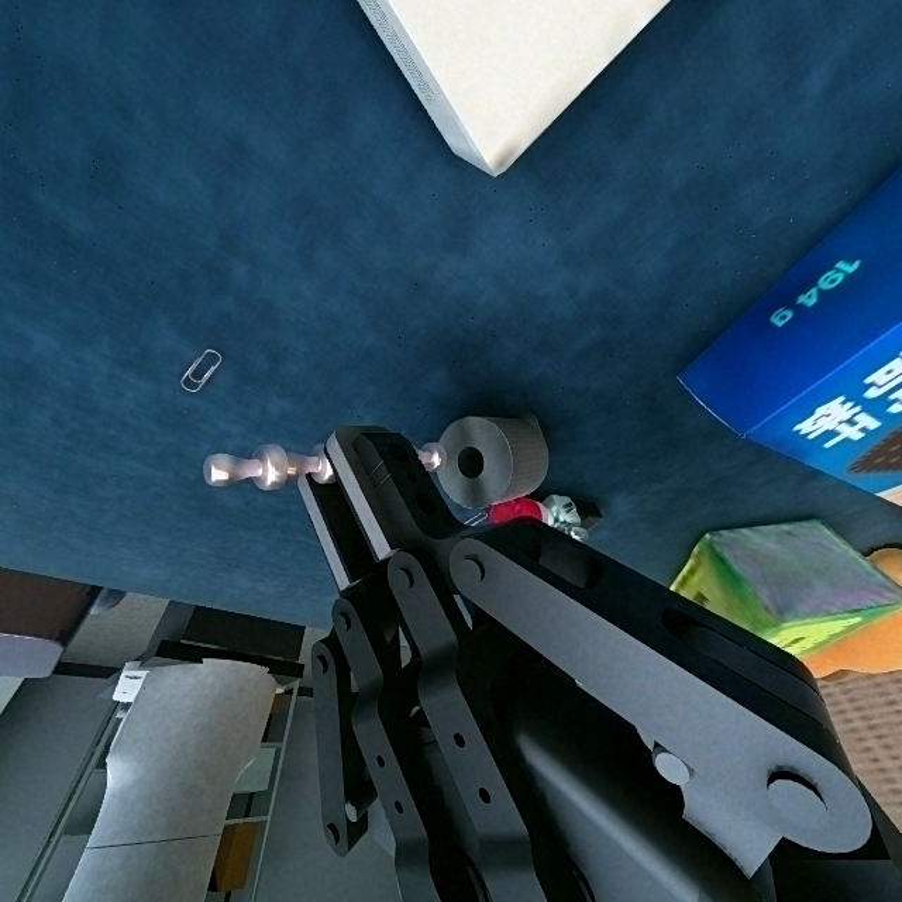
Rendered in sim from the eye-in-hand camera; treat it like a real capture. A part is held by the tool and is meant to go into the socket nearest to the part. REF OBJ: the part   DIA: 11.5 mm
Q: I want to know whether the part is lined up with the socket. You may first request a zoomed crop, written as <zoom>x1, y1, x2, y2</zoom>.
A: <zoom>400, 370, 550, 520</zoom>
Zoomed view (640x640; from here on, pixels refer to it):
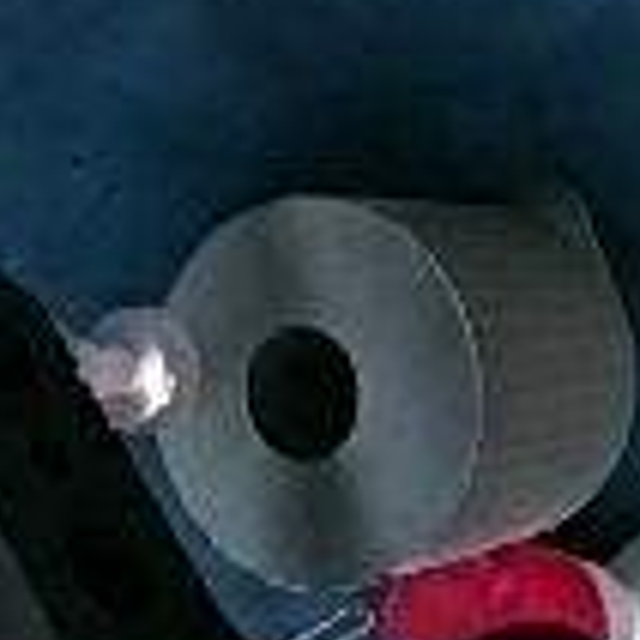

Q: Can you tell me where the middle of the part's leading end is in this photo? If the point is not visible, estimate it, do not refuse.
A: [153, 368]

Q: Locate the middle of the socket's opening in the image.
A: [300, 394]

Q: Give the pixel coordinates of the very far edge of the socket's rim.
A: [246, 398]

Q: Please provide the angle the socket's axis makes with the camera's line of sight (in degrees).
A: 35

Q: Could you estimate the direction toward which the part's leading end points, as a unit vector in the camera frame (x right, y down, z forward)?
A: [0.61, -0.03, 0.79]

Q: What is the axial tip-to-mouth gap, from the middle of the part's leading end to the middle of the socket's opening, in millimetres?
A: 24.2

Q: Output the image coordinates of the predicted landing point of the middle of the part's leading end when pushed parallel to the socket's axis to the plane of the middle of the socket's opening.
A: [301, 357]

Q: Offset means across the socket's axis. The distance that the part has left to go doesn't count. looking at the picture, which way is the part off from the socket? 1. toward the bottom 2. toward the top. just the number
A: 2

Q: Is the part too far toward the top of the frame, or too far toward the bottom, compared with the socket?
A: Too far toward the top
